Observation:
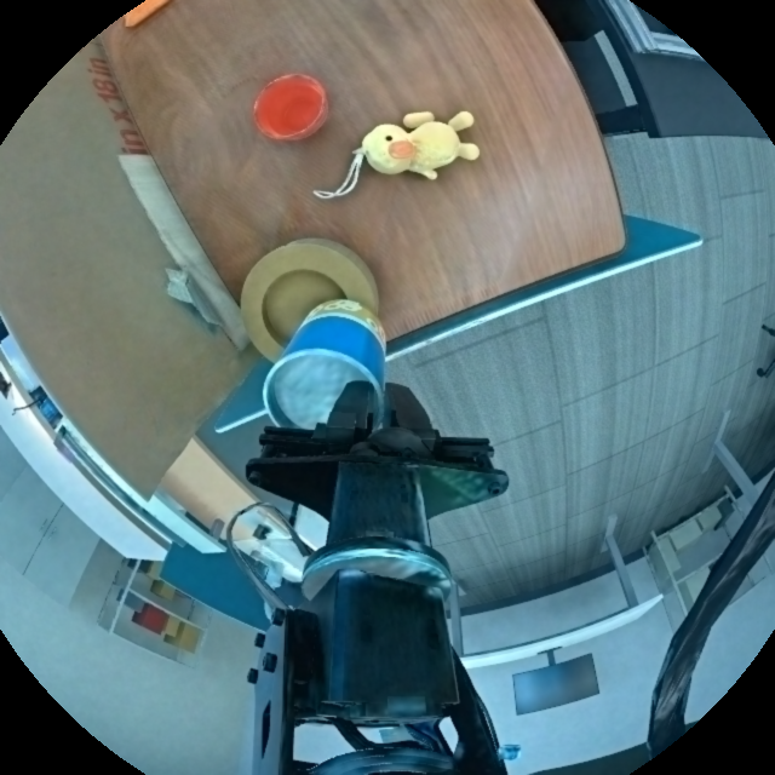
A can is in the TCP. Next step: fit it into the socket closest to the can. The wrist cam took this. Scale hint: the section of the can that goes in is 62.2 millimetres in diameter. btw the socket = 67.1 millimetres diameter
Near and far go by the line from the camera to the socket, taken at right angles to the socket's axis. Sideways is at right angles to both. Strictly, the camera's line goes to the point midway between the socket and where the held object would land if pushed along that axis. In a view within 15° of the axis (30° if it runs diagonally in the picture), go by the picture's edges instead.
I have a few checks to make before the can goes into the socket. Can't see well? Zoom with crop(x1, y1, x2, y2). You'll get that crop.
crop(270, 220, 510, 460)
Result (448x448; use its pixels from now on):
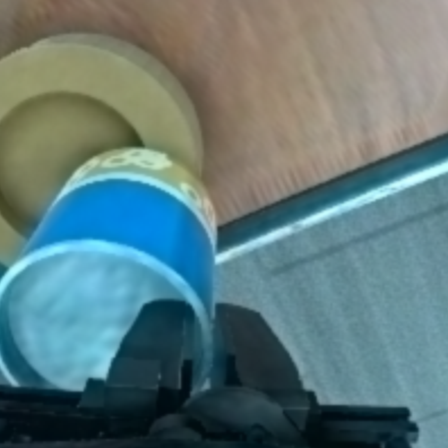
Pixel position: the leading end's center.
[136, 224]
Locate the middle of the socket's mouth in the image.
[65, 176]
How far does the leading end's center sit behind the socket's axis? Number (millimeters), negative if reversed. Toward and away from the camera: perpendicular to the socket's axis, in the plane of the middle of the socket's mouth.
3
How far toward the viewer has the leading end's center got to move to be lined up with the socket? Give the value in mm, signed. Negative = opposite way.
3
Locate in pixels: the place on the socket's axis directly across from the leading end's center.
[63, 178]
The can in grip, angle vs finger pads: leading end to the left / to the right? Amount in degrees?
Right, 2 deg
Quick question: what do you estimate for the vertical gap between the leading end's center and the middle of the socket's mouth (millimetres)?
3 mm
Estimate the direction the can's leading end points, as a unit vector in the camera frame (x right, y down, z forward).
[0.02, -0.56, 0.83]
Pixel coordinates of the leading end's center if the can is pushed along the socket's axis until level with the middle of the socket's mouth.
[137, 221]
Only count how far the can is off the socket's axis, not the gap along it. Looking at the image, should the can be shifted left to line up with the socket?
Yes
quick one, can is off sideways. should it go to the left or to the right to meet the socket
to the left
